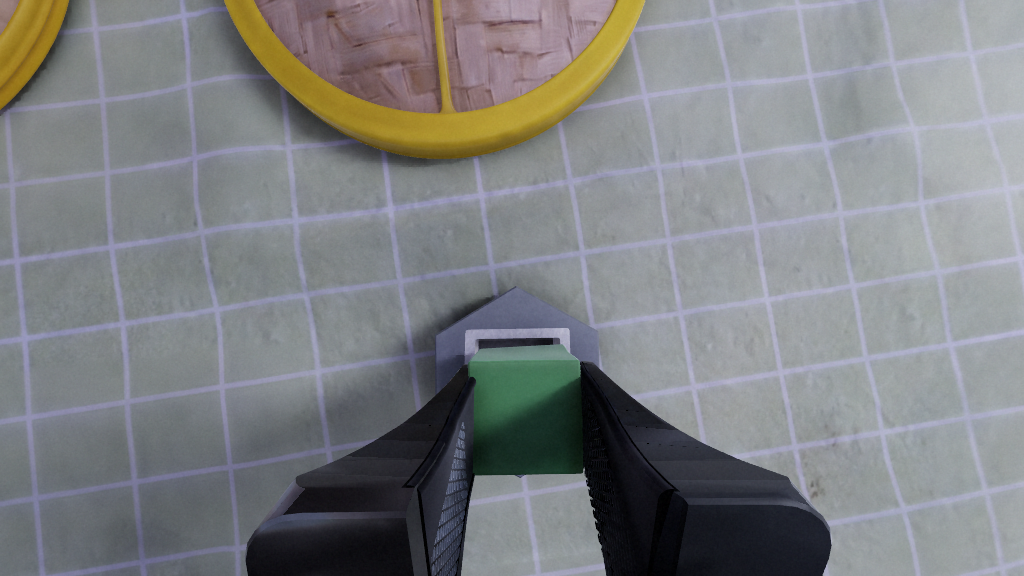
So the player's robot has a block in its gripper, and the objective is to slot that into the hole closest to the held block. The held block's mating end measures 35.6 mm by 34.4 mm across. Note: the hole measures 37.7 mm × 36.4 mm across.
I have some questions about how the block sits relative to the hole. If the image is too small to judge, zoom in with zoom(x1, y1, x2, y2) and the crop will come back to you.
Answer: zoom(470, 290, 660, 480)
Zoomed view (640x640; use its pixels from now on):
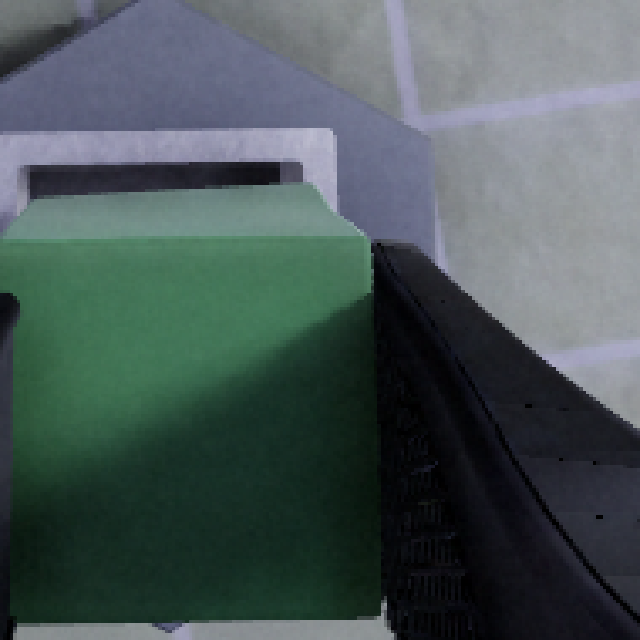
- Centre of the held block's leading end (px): [179, 331]
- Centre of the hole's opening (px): [162, 306]
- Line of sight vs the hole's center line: 13 degrees
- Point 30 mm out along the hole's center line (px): [175, 376]
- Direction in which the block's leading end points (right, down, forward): [0.01, 0.05, 1.00]
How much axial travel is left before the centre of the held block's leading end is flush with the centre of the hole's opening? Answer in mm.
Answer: Unclear when looking along the axis: roughly 0 to 10 mm. A look from the side would settle it.
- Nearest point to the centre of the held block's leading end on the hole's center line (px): [164, 319]
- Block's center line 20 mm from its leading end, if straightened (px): [190, 381]
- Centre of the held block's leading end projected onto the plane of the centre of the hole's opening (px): [176, 317]
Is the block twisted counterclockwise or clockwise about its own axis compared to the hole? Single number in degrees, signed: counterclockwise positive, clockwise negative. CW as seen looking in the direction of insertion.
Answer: 2
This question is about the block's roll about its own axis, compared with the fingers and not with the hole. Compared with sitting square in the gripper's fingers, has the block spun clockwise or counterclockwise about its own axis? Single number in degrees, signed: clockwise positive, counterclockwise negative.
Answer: -2
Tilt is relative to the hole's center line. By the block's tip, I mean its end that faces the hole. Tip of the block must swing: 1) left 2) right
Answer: 1
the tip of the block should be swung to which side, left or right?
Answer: left
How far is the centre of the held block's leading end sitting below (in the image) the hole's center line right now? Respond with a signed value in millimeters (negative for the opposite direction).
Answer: 1
